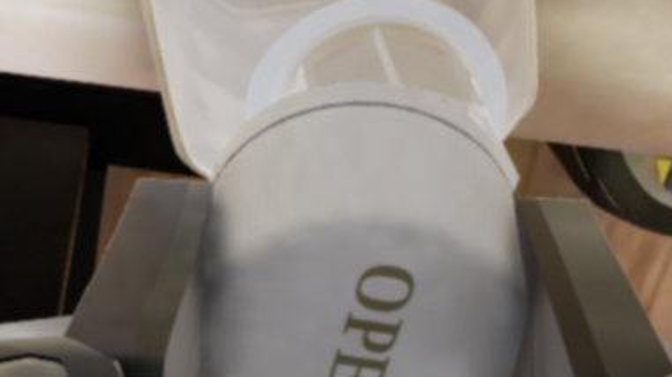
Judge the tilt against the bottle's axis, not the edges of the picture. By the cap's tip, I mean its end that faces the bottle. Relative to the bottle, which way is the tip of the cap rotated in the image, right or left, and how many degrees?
Right, 8 degrees

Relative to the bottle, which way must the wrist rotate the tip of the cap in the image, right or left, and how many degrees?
Left, 8 degrees

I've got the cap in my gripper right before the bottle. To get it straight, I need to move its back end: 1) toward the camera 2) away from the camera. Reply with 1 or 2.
1

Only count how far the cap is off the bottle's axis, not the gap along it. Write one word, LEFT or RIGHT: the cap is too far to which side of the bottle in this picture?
LEFT

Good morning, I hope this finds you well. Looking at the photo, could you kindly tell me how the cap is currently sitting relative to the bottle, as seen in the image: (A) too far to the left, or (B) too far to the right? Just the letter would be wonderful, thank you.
A

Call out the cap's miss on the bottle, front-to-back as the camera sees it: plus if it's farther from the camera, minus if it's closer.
-3.8 mm

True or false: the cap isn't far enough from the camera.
True

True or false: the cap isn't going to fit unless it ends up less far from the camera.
False
